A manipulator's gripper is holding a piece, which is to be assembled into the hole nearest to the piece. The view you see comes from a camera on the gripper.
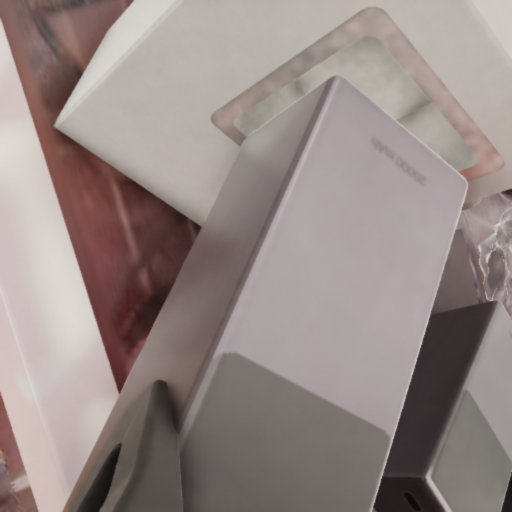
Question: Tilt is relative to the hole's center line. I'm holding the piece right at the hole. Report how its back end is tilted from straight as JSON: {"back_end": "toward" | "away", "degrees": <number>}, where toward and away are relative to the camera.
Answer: {"back_end": "away", "degrees": 8.0}
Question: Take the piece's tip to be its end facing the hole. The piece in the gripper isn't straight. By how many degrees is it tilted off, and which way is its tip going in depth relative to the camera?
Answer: 8.0°, tip toward the camera
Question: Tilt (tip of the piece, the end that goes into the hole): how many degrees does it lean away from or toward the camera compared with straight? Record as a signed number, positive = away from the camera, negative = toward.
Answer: -8.0°
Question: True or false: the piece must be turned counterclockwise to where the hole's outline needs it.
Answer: False
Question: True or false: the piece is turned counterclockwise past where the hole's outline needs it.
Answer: True
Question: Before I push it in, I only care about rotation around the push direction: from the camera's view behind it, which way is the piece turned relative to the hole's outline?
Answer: Counterclockwise
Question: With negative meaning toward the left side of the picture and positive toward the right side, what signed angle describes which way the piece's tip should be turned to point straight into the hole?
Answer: -9.6°
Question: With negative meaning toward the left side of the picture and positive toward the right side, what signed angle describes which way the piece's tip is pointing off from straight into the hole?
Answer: +9.6°
